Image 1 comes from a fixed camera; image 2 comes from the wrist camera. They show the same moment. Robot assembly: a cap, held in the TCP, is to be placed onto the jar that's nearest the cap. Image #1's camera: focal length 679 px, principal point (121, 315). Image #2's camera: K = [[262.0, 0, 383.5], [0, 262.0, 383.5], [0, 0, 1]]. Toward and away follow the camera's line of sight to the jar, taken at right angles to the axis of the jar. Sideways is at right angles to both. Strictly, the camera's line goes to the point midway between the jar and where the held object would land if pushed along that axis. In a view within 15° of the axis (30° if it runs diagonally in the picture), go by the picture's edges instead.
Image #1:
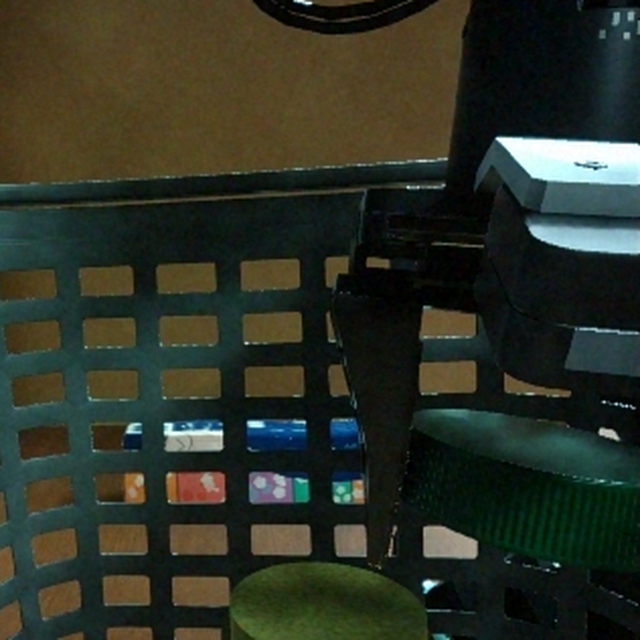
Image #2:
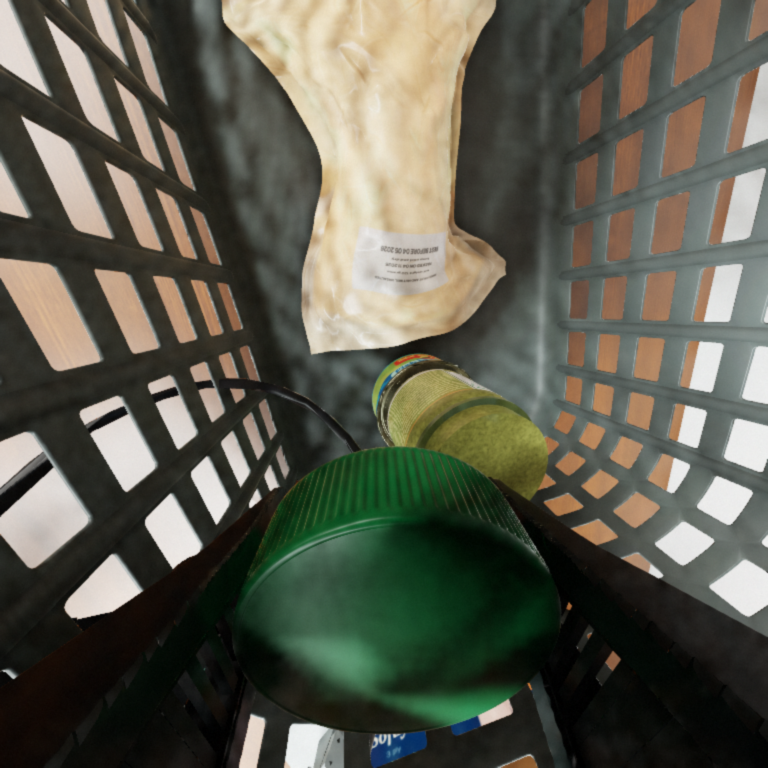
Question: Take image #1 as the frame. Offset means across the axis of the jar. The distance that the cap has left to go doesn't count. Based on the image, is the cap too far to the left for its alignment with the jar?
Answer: No
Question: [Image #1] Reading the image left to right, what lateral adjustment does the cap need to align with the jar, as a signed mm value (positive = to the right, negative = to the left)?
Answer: -52.9 mm
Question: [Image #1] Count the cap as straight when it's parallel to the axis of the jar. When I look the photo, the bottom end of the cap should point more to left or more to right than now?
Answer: right
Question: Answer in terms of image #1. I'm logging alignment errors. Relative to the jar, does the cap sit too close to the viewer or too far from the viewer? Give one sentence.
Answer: It sits too close to the viewer.
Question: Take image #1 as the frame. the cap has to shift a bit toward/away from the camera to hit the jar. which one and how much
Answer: away, 2.7 mm
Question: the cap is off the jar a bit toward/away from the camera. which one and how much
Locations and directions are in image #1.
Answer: toward, 2.7 mm
